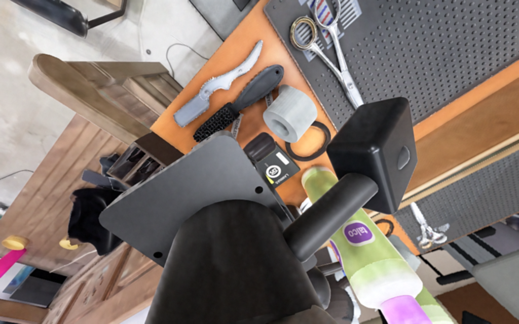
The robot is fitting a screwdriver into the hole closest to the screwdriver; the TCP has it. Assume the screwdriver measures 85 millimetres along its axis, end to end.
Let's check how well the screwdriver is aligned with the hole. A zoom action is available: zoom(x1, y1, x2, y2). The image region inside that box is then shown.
zoom(220, 80, 320, 180)
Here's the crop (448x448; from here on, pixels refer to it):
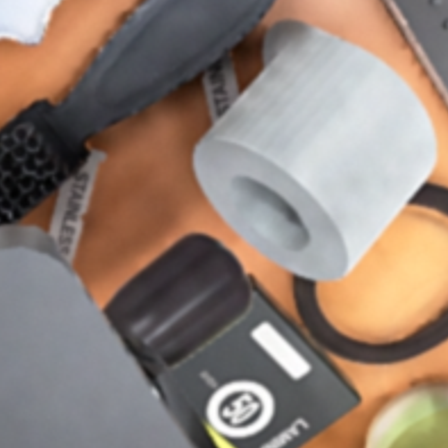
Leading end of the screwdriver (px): (229, 263)
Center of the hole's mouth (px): (268, 214)
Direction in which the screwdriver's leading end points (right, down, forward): [0.76, -0.61, 0.21]
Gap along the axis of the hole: 16.5 mm
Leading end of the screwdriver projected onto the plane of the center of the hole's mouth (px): (270, 216)
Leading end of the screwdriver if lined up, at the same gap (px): (227, 262)
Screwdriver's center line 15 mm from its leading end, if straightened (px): (191, 308)
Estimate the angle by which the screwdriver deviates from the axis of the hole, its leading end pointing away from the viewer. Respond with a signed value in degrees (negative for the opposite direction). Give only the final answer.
2
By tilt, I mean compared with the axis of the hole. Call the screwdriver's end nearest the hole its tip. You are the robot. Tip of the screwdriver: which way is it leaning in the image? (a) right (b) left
a
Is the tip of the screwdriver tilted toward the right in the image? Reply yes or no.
yes
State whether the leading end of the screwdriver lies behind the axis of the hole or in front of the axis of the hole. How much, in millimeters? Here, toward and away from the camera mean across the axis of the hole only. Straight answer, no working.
0.4 mm in front
